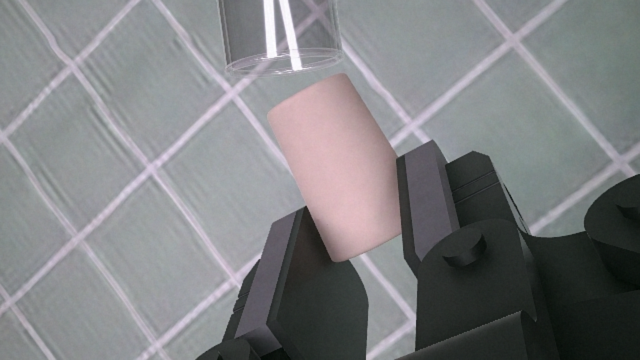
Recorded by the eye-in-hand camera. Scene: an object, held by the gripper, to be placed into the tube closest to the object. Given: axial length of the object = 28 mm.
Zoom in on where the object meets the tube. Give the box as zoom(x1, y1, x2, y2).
zoom(160, 40, 430, 310)
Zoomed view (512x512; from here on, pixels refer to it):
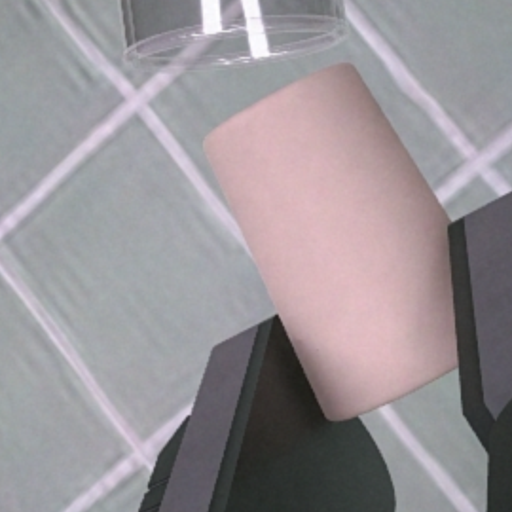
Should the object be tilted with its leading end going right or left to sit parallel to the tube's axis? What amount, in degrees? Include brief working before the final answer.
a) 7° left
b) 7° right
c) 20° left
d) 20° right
Leading end at [275, 101]
20 mm back along its center line: [380, 297]
If it were straight, that would be at [305, 321]
The difference has a component of 77.8 px right
At about 11.11 px/mm, that's 77.8 / 11.11 = 7.0 mm
Its back end leans asin(7.0 / 20) = 20° that way, so its leading end points left
So: d
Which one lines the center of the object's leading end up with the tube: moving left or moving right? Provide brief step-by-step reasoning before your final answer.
Leading end at [275, 101], tube at [237, 52]
Gap along the axis ≈ 4.1 mm
Pushed straight in, it lands at [269, 55]
Its miss has a component of 30.6 px right
Scale that way ≈ 11.34 px/mm
Offset = 30.6 / 11.34 = 2.7 mm
So: left
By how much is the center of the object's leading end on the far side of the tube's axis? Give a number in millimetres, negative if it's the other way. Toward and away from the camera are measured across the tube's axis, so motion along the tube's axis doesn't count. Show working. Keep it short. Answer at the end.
Leading end at [275, 101], tube at [237, 52]
Gap along the axis ≈ 4.1 mm
Pushed straight in, it lands at [269, 55]
Its miss has a component of 6.8 px away from the camera
Scale that way ≈ 1.6 px/mm
Offset = 6.8 / 1.6 = 4.2 mm
So: 4.2
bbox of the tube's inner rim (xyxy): [139, 32, 335, 70]
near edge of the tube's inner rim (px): [234, 37]
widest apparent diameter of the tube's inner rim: 198 px
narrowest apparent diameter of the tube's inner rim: 28 px
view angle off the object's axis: 84°
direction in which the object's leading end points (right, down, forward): [-0.47, -0.88, -0.01]
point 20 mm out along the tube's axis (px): [268, 281]
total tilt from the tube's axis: 21°
